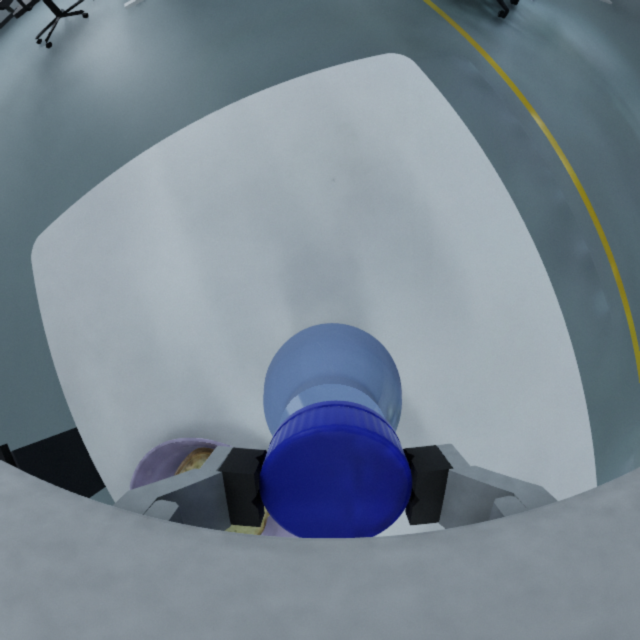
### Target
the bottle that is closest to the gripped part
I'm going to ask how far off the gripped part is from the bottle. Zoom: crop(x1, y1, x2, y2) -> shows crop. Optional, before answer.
crop(190, 280, 460, 550)
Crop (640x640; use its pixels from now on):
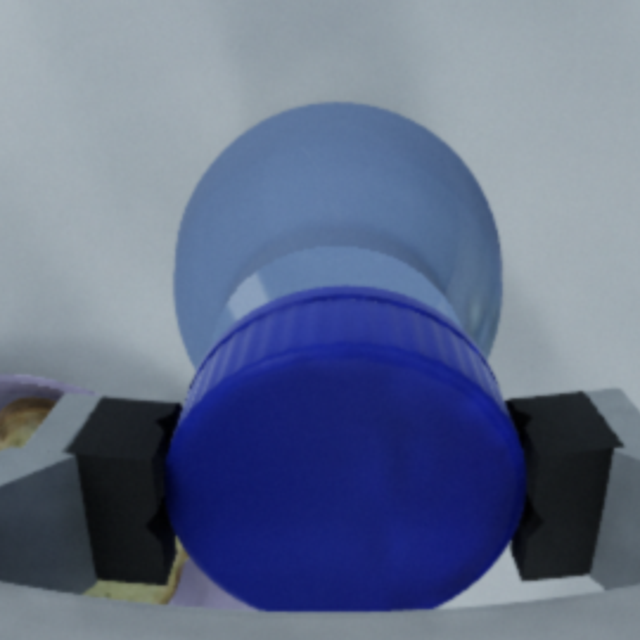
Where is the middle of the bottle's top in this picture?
(341, 371)
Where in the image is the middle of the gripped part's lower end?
(343, 429)
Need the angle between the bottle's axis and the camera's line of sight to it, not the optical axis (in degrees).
19 degrees
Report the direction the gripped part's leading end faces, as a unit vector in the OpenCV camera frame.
[0.04, -0.06, 1.00]
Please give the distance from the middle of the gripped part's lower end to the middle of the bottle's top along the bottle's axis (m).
0.0045 m
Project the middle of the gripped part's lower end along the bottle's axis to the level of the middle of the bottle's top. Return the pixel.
(343, 416)
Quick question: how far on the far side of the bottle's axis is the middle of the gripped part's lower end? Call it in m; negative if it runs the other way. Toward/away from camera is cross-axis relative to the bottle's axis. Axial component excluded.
+0.0067
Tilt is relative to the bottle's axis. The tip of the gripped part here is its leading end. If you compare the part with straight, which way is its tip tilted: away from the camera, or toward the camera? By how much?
Toward the camera, 5 degrees
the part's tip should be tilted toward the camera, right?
no
